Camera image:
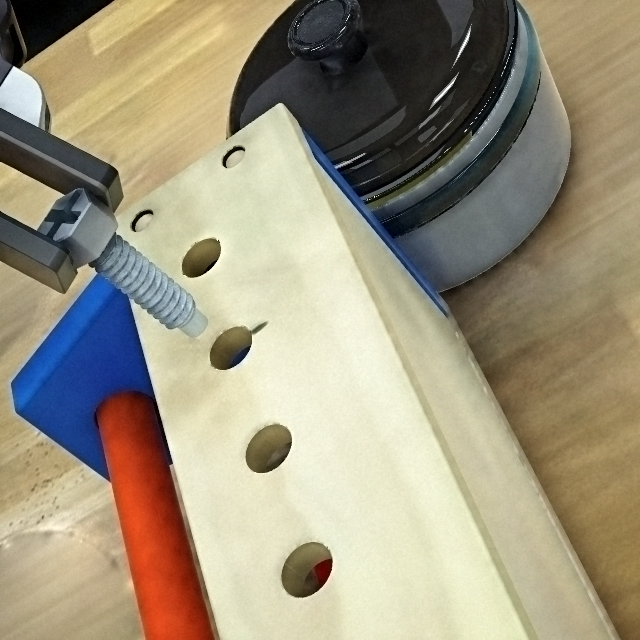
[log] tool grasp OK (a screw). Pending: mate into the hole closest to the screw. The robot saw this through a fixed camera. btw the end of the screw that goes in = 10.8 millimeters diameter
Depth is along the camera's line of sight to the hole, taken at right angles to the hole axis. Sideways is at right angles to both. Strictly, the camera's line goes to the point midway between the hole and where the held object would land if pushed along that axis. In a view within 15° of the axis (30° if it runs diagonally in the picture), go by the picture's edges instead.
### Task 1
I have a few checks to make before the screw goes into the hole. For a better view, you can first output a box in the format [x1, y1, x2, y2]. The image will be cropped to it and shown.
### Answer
[50, 190, 300, 440]
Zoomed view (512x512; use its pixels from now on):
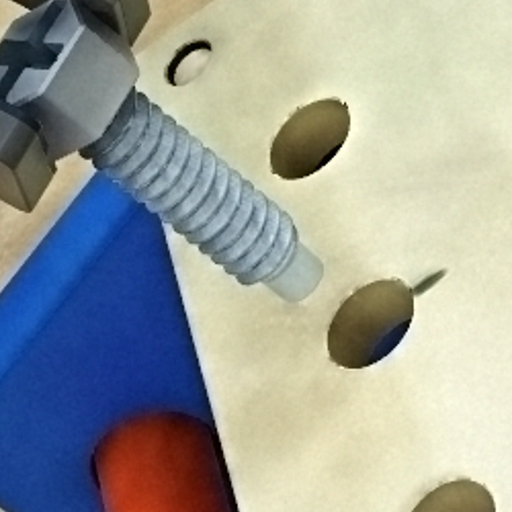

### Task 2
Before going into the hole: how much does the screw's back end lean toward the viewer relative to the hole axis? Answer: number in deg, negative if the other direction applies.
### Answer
-8

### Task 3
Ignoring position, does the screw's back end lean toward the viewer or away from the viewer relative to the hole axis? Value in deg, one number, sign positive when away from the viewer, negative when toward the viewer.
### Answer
8

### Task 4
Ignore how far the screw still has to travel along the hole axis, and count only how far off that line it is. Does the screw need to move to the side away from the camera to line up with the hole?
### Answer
Yes

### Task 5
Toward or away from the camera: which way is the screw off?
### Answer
Toward the camera

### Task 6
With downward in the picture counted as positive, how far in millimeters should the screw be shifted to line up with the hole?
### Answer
-1.9 mm

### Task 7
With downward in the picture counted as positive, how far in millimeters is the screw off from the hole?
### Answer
+1.9 mm
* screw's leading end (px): (304, 281)
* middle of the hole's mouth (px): (369, 322)
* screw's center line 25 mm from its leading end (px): (174, 175)
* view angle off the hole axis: 49°
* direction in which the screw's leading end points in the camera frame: [0.61, 0.54, 0.58]
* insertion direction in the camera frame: [0.50, 0.53, 0.68]
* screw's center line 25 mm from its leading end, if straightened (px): (192, 177)
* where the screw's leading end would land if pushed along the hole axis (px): (381, 352)
